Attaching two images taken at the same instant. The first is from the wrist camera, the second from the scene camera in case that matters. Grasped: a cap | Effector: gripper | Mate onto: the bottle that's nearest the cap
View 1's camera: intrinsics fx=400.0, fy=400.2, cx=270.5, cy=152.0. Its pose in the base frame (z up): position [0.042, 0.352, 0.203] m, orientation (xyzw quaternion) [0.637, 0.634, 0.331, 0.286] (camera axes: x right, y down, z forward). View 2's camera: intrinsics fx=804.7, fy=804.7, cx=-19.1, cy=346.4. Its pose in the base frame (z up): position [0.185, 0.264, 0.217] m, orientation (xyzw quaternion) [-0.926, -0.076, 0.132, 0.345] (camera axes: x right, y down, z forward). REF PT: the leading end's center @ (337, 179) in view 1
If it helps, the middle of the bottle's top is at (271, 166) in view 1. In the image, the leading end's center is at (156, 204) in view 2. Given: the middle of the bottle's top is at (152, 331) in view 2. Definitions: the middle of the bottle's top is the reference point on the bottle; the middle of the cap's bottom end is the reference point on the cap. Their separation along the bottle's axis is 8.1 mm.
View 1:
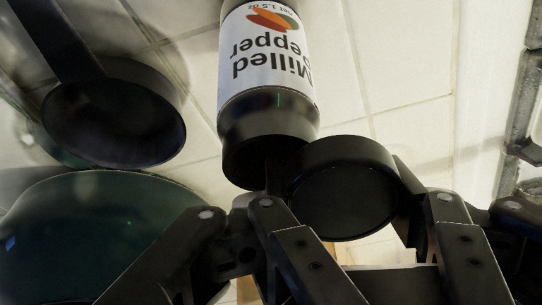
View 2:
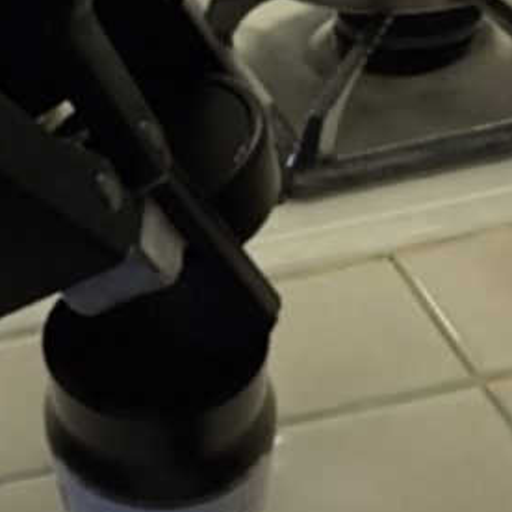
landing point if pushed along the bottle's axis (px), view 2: (158, 236)
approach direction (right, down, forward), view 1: [-0.06, -0.79, 0.62]
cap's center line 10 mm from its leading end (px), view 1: (341, 197)
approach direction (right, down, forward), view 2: [0.19, 0.66, 0.73]
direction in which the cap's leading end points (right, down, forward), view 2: [0.39, 0.63, 0.67]
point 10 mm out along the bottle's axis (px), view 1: (273, 187)
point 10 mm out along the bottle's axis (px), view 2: (149, 291)
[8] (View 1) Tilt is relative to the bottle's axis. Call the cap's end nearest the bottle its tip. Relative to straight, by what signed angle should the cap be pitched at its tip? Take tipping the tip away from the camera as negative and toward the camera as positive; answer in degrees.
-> +12°
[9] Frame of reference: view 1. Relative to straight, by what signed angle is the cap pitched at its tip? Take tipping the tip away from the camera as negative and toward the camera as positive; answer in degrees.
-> -12°
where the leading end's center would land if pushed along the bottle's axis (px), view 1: (334, 162)
